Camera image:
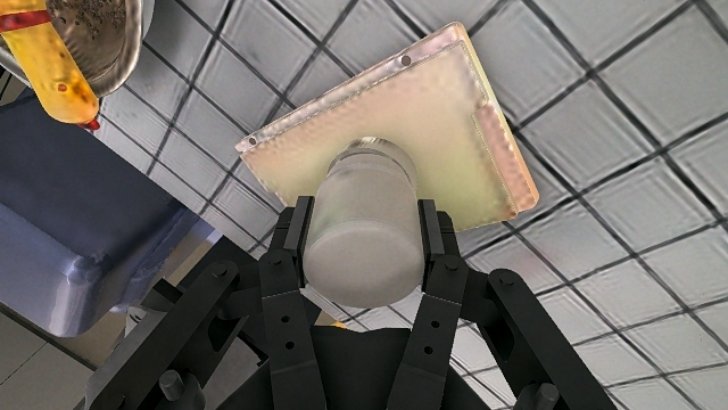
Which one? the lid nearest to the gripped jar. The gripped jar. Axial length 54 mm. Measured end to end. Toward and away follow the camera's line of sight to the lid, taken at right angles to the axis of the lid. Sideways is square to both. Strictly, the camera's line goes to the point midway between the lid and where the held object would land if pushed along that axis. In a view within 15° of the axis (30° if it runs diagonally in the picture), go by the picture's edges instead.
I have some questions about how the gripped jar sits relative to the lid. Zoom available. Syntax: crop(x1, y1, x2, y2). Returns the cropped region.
crop(250, 90, 500, 340)
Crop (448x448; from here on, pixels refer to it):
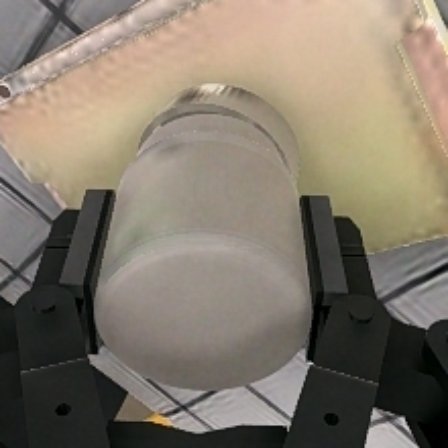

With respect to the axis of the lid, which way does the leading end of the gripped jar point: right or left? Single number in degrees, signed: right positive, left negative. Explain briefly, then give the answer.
Leading end at (208, 179)
50 mm back along its center line: (202, 313)
If it were straight, that would be at (139, 303)
The difference has a component of 59.7 px right
At about 4.55 px/mm, that's 59.7 / 4.55 = 13.1 mm
Its rear end leans asin(13.1 / 50) = 15° that way, so its leading end points left
Answer: -15

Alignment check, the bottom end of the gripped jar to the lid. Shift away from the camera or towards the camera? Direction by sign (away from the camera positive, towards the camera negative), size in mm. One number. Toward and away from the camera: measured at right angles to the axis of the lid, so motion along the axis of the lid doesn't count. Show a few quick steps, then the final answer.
Leading end at (208, 179), lid at (212, 176)
Gap along the axis ≈ 7.5 mm
Pushed straight in, it lands at (216, 165)
Its miss has a component of 11.9 px towards the camera
Scale that way ≈ 2.78 px/mm
Offset = 11.9 / 2.78 = 4.3 mm
Answer: 4.3
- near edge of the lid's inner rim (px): (243, 121)
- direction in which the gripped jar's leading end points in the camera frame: [0.03, -0.61, 0.79]
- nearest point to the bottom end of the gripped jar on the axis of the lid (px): (204, 191)
